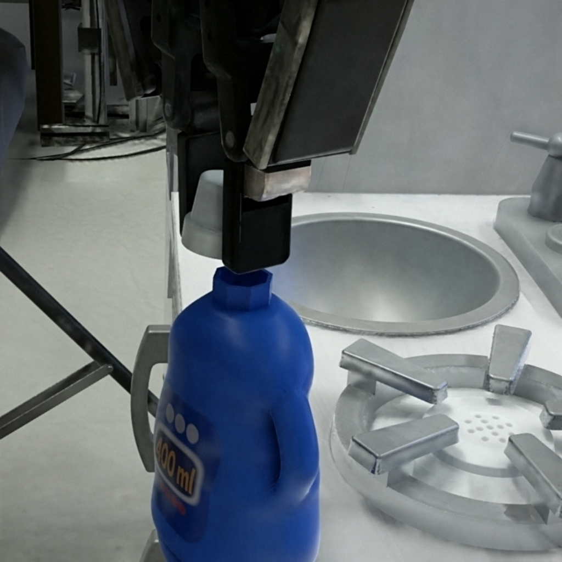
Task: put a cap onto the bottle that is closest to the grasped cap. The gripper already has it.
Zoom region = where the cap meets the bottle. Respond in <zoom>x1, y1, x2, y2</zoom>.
<zoom>110, 180, 310, 380</zoom>
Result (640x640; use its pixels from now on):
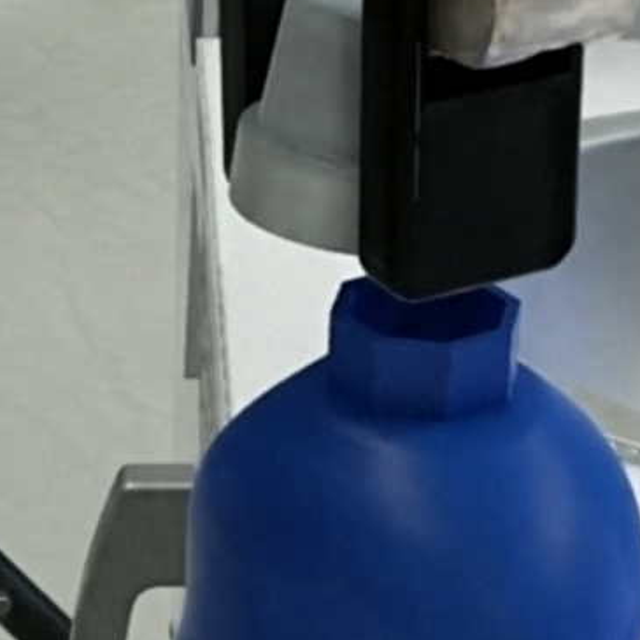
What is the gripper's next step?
Swing the cap's rear end 7 degrees to the left and 4 degrees nearer to the camera, pivoting on its lower end. Shift the cap 8 mm to the right and 7 mm nearer to the camera. Then push it straight on.
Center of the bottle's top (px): [425, 305]
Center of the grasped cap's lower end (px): [348, 216]
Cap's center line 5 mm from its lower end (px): [357, 170]
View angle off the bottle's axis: 65 degrees
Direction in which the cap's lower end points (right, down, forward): [-0.18, 0.92, 0.35]
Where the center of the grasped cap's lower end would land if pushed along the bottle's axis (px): [346, 273]
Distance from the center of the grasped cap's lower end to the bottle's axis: 11 mm
